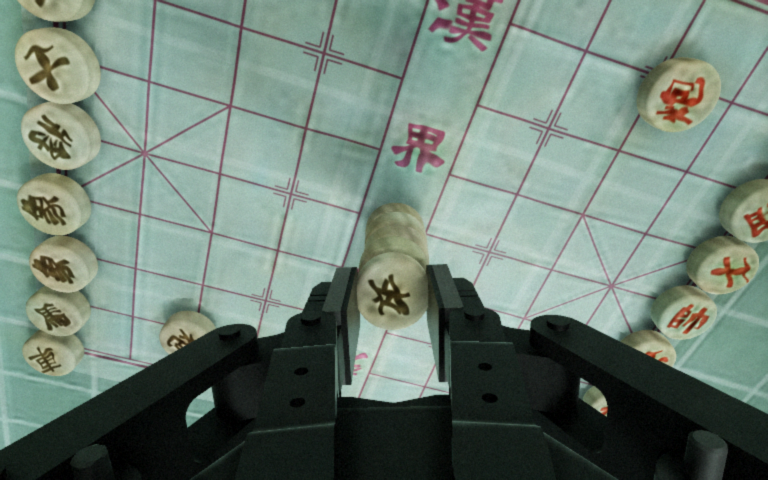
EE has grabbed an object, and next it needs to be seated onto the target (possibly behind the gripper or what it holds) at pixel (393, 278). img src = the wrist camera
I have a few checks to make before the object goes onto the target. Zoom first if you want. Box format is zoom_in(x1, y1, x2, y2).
zoom_in(340, 220, 470, 350)
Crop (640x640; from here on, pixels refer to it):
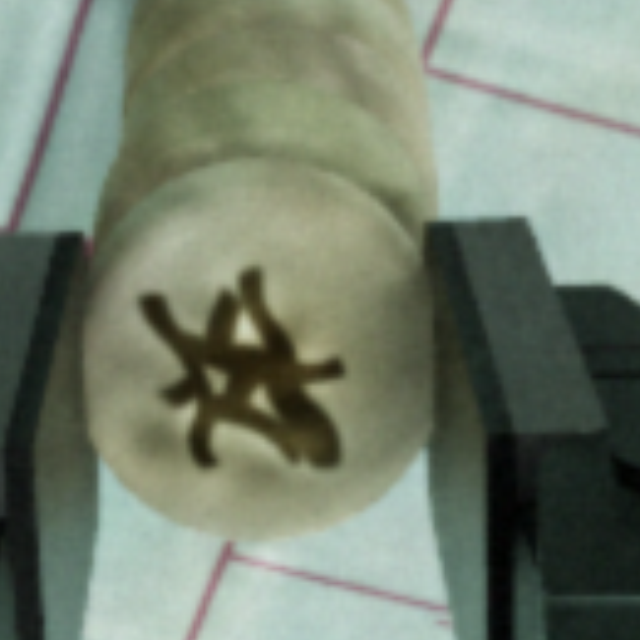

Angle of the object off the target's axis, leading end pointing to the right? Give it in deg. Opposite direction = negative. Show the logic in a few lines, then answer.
Leading end at [257, 325]
10 mm back along its center line: [259, 373]
If it were straight, that would be at [257, 409]
The difference has a component of 1.7 px to the right
At about 15.08 px/mm, that's 1.7 / 15.08 = 0.1 mm
Its tail end leans asin(0.1 / 10) = 1° that way, so its leading end points to the left
Answer: -1

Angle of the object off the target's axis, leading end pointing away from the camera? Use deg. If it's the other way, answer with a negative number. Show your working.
If it were straight, the object would be seen about 34° from end-on
It's seen about 19° from end-on
Its tail end leans 34 - 19 = 15° nearer to the camera, so its leading end points further from the camera
Answer: +15

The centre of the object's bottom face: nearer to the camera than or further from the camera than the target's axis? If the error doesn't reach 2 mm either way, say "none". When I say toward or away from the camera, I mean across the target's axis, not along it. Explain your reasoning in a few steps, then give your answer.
Leading end at [257, 325], target at [262, 289]
Gap along the axis ≈ 4.4 mm
Pushed straight on, it lands at [258, 291]
Its miss has a component of 2.2 px further from the camera
Scale that way ≈ 11.66 px/mm
Offset = 2.2 / 11.66 = 0.2 mm
Answer: none

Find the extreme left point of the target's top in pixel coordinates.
[89, 288]

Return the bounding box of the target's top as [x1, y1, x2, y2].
[90, 138, 434, 427]

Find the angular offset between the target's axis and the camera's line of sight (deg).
33 degrees

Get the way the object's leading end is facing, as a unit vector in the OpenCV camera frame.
[0.01, -0.22, 0.98]

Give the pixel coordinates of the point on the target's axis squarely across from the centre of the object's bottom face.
[261, 323]
